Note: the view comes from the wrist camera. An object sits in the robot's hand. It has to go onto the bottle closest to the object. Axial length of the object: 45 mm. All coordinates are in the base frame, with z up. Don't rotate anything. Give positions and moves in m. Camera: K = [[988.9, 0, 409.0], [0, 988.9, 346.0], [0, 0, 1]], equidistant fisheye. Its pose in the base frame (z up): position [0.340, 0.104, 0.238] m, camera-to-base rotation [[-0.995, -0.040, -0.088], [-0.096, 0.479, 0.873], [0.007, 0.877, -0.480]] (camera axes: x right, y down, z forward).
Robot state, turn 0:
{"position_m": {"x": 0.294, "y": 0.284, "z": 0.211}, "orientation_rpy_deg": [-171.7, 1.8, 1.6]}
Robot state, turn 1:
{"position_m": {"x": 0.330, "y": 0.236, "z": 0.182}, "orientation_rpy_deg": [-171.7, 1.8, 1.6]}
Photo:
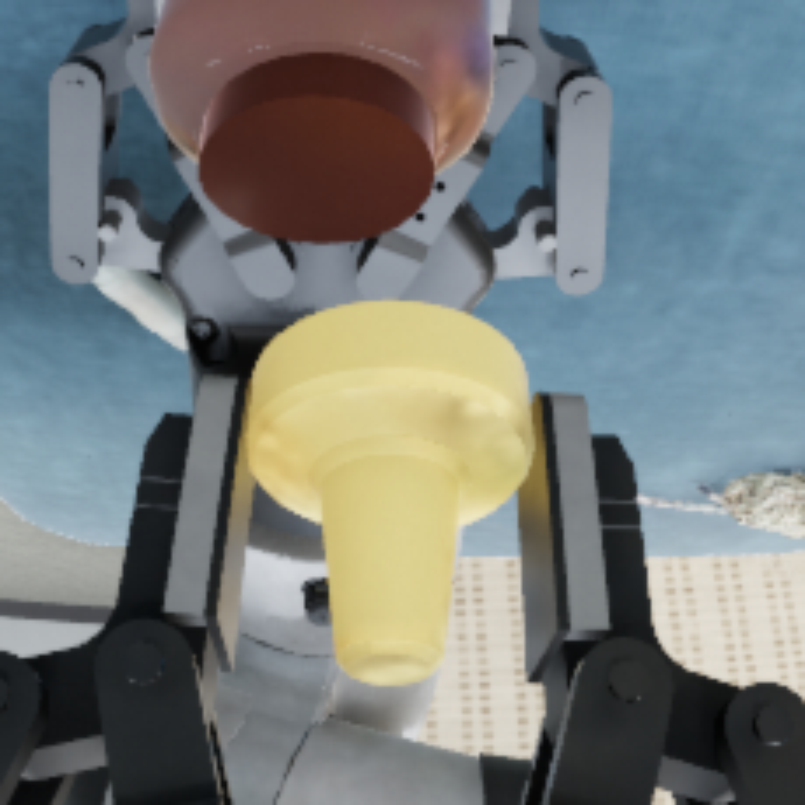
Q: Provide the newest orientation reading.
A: [-171.7, 1.8, 1.6]
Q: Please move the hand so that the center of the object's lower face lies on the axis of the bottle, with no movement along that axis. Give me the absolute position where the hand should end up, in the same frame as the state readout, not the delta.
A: {"x": 0.343, "y": 0.222, "z": 0.182}
